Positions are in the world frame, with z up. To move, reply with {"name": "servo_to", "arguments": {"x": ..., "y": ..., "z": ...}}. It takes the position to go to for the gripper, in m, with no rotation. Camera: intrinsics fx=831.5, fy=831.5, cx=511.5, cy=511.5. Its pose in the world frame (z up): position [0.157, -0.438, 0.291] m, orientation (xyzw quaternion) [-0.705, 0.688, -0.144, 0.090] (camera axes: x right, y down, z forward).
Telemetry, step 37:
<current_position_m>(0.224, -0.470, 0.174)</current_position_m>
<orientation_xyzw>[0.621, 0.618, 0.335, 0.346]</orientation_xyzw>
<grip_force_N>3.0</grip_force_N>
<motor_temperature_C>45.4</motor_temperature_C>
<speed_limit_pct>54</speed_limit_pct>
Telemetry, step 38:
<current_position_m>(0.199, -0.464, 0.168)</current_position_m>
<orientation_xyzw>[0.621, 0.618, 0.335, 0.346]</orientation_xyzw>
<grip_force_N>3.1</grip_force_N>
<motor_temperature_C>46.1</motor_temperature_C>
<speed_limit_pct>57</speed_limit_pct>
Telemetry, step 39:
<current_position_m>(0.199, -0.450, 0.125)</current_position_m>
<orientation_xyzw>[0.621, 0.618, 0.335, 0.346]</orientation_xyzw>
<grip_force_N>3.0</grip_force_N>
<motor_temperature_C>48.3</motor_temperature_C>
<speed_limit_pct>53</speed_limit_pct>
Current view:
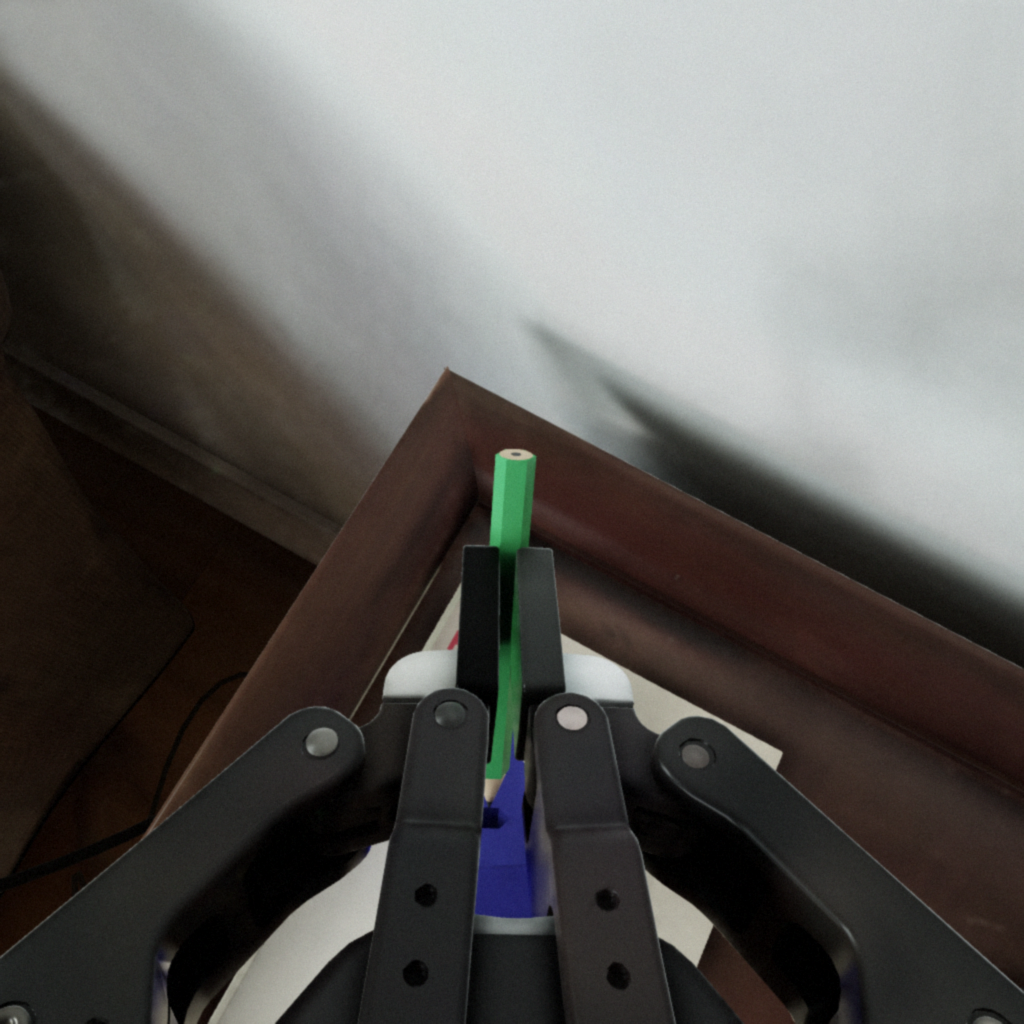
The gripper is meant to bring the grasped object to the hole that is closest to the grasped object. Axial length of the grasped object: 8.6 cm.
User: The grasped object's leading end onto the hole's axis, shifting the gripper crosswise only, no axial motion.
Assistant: {"name": "servo_to", "arguments": {"x": 0.199, "y": -0.450, "z": 0.125}}
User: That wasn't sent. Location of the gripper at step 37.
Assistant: (0.224, -0.470, 0.174)
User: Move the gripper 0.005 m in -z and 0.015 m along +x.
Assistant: {"name": "servo_to", "arguments": {"x": 0.214, "y": -0.450, "z": 0.120}}
